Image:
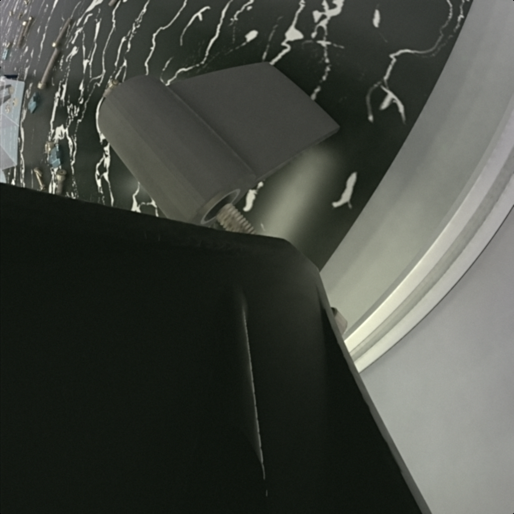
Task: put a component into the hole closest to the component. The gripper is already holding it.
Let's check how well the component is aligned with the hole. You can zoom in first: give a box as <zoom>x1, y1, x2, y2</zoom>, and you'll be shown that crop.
<zoom>170, 150, 270, 250</zoom>
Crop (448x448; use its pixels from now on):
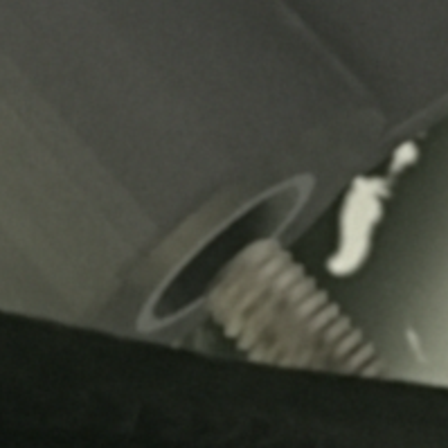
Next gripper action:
It's lined up and straight, so slide it straight in.
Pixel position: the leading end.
(234, 267)
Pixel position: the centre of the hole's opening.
(226, 254)
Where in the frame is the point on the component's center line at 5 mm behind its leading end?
(291, 330)
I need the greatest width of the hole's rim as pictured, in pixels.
195 px
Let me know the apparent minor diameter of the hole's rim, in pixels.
41 px
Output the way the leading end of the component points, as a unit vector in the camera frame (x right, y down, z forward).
[-0.67, -0.74, -0.05]
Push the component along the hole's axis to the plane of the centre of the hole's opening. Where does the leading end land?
(220, 252)
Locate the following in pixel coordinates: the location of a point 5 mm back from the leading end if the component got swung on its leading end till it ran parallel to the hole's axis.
(290, 331)
